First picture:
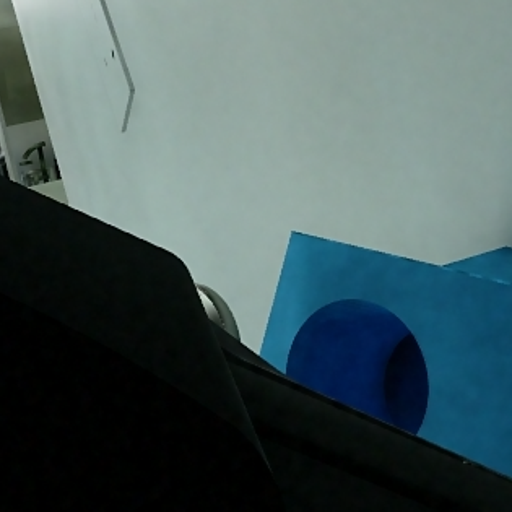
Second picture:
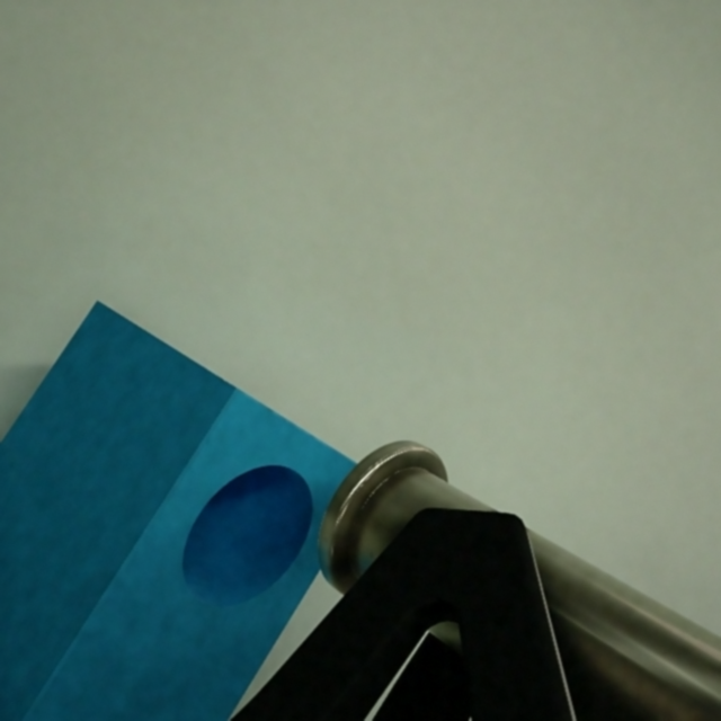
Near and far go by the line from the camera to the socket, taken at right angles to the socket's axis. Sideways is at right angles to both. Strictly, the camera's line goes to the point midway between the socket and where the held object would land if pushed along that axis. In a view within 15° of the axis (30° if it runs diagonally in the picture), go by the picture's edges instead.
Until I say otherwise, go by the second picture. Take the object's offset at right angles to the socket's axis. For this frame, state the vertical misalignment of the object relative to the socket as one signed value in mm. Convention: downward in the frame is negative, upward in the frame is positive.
+15.4 mm
